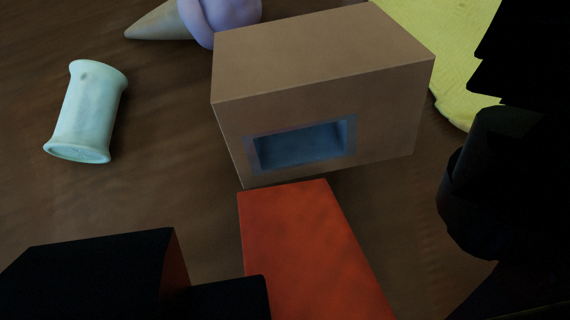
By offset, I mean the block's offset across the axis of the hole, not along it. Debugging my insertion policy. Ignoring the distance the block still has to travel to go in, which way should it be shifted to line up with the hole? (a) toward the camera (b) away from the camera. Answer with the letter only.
a
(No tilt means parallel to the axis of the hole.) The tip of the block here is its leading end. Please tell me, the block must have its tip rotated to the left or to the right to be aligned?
To the right.
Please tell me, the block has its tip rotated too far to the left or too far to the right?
Too far to the left.
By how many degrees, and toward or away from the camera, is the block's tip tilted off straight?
8 degrees, away from the camera.
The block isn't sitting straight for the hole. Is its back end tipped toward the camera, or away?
Toward
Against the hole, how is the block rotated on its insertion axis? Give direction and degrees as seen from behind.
Clockwise 7°
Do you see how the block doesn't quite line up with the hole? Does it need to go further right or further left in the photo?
It needs to go further right.
